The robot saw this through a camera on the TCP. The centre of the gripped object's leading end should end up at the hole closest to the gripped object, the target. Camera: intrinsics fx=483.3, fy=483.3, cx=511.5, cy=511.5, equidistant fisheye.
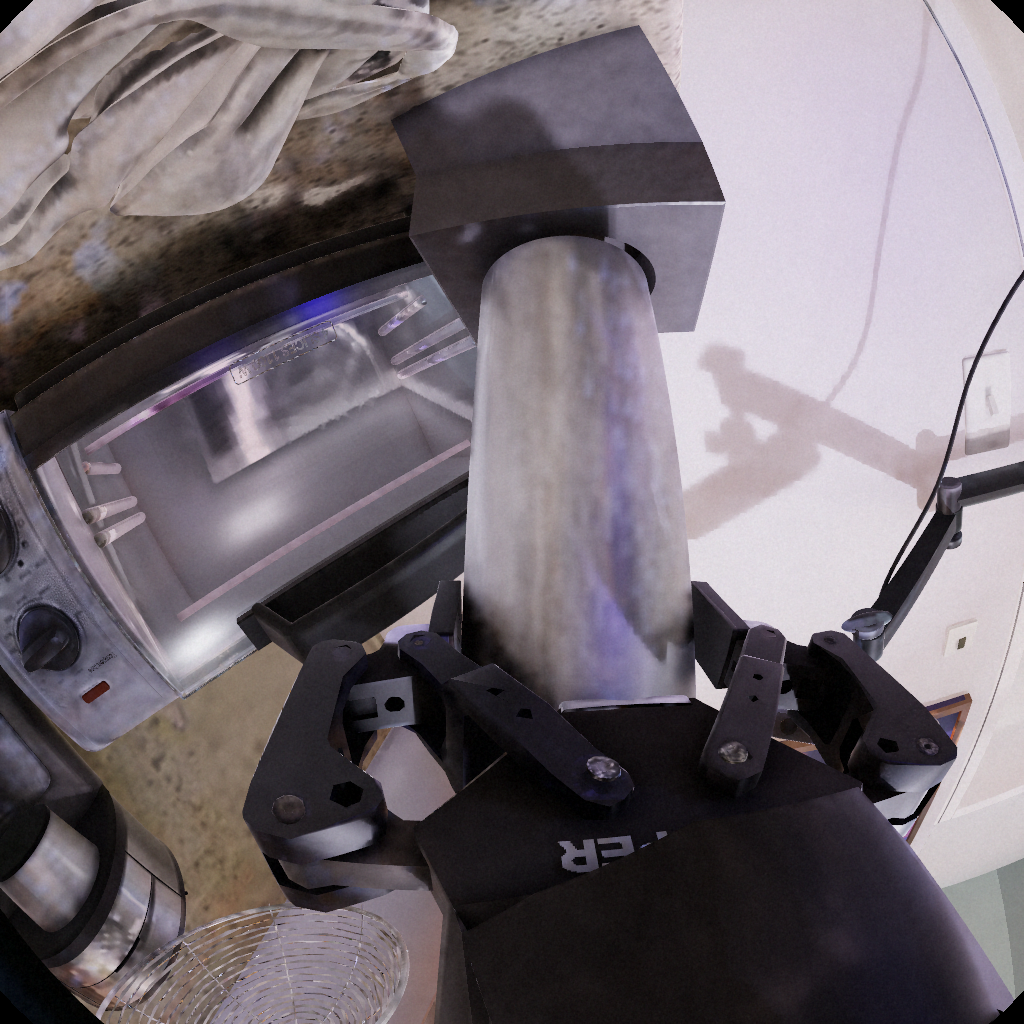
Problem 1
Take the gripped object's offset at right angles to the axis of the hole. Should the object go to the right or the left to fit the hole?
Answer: It should go to the right.
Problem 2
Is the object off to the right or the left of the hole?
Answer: It's off to the left.
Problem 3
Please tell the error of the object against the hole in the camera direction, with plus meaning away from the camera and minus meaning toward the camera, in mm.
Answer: -7.5 mm
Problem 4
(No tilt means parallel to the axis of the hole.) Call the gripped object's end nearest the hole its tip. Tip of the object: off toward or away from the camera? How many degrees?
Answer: Away, 5°
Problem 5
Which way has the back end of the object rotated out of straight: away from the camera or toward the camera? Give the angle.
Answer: Toward the camera, 5°
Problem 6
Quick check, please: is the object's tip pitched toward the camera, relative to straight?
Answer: No
